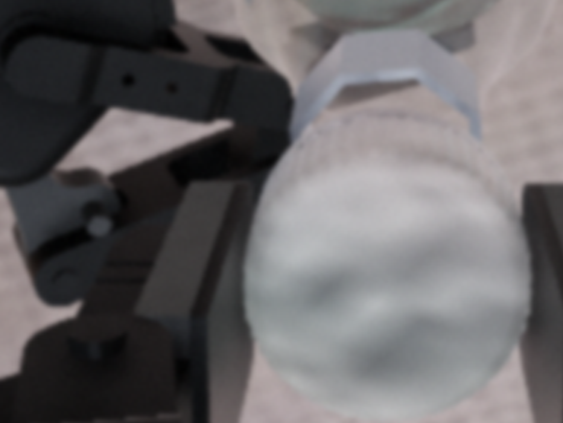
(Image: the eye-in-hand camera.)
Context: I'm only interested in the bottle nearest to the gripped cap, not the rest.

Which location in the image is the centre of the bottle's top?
(387, 157)

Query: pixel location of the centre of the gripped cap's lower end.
(387, 233)

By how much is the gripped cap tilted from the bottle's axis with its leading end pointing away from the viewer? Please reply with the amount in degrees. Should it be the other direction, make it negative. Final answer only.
8.3

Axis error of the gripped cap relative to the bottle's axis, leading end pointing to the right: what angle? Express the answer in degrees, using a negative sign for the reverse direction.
-0.5

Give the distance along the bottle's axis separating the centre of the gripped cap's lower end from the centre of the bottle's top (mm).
15.0 mm

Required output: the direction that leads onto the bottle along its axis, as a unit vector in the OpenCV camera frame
[0.01, -0.33, 0.94]

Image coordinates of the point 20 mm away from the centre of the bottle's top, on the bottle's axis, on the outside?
(385, 238)

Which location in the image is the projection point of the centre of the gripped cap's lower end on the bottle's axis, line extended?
(386, 216)

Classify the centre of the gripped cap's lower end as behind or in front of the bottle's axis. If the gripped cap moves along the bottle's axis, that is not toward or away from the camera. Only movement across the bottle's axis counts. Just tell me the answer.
behind

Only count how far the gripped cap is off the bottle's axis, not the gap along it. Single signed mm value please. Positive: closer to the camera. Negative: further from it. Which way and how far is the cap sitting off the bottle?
-2.2

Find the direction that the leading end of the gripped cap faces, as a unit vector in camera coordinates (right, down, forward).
[0.00, -0.19, 0.98]

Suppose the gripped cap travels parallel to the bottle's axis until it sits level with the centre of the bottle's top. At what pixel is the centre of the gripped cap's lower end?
(389, 173)

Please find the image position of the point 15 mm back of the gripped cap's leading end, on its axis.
(387, 286)
